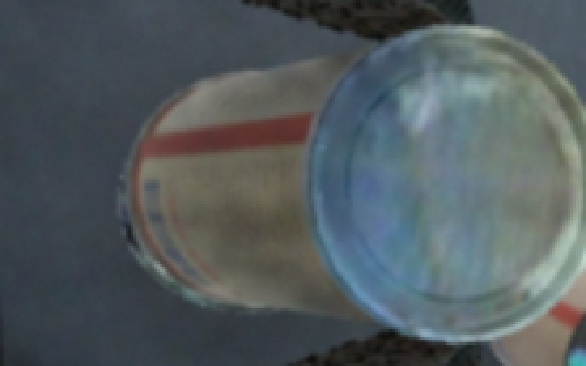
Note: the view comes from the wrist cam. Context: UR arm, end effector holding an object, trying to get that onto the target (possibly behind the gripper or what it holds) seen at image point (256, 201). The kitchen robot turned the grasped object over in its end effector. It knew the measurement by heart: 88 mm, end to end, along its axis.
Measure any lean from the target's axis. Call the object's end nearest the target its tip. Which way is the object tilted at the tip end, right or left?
Left

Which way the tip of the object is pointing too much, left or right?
It points too much to the left.

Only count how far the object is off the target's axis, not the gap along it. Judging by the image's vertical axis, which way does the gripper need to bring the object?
Down

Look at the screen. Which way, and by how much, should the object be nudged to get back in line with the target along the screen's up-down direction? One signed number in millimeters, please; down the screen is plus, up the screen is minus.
+3.3 mm

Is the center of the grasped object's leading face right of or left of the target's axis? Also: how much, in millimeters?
0.7 mm right

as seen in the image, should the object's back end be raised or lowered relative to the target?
it should be lowered.

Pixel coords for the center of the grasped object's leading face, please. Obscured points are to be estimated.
(262, 189)

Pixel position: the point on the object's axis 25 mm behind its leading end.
(311, 188)

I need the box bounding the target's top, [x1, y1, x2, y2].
[118, 87, 379, 312]

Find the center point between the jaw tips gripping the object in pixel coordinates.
(462, 185)

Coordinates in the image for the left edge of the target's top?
(117, 208)

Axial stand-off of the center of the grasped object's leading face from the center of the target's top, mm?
Unclear from nearly end-on: about 0 to 16 mm. A look from the side would help.

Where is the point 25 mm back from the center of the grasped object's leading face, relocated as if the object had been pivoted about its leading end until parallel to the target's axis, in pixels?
(271, 199)

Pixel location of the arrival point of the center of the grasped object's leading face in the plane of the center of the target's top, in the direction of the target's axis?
(259, 186)
